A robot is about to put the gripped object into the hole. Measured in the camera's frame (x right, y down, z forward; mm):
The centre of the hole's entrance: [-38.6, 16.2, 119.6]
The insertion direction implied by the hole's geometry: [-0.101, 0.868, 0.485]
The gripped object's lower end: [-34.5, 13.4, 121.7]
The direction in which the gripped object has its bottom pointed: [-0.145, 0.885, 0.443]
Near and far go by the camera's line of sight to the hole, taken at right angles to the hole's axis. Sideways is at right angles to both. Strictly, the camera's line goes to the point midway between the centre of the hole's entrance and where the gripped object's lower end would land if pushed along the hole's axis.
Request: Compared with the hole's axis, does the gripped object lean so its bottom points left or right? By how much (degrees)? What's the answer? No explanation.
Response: left, 3°

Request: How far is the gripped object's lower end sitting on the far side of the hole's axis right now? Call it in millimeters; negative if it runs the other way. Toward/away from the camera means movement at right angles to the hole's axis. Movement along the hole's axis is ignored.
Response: 2.0

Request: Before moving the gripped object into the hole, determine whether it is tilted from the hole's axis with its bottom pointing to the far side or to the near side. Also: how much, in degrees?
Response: near side, 2°

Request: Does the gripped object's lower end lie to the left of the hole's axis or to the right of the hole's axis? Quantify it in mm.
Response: right, 4.6 mm
